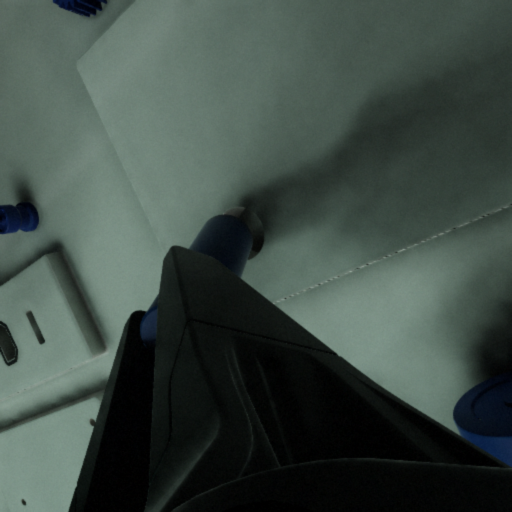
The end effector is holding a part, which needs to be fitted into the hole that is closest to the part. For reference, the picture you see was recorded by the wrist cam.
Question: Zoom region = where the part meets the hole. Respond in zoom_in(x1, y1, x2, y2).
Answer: zoom_in(160, 180, 290, 310)
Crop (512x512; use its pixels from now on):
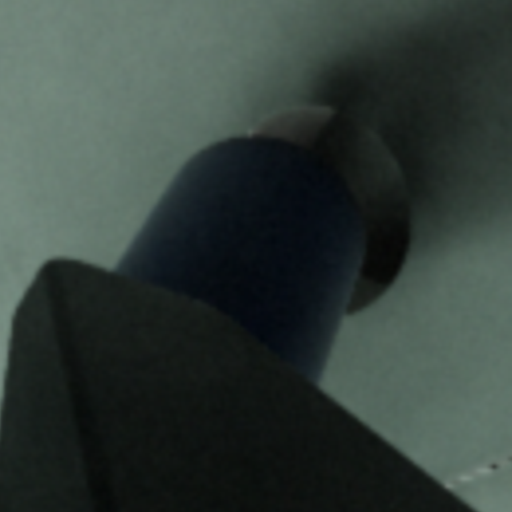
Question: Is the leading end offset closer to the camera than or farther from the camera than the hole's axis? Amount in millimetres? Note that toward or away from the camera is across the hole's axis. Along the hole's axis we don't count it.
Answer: 0.1 mm farther
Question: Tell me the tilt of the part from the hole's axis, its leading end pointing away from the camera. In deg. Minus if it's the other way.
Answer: 13.1
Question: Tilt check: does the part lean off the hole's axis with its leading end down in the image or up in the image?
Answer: Up
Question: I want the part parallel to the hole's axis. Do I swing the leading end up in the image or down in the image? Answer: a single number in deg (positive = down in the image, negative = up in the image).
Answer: 18.8
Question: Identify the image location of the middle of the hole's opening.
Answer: (314, 213)
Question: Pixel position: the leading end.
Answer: (263, 231)
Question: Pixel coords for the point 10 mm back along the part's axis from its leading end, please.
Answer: (235, 287)
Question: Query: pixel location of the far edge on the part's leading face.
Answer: (174, 266)
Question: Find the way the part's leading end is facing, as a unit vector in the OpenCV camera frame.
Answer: [0.14, -0.43, 0.89]
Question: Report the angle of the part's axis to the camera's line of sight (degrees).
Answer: 26.4
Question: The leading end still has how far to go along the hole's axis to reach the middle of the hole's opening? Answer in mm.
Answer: 8.0 mm
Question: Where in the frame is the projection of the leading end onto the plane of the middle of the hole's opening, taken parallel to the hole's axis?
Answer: (314, 215)
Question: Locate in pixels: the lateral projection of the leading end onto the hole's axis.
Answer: (263, 228)
